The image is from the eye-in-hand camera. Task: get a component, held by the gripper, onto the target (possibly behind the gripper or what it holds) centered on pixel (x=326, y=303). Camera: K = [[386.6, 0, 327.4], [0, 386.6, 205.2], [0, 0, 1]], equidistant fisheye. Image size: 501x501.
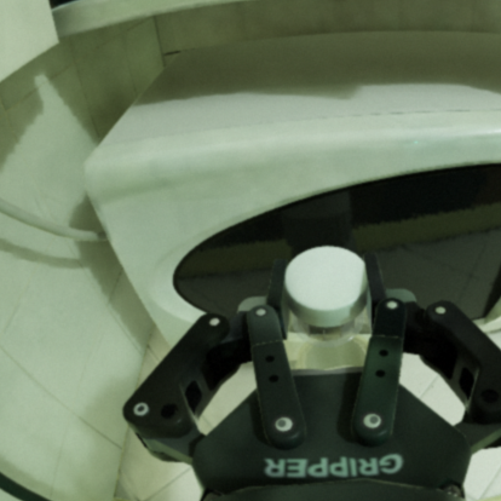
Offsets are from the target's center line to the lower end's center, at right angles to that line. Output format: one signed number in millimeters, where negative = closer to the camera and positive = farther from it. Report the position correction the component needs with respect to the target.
5
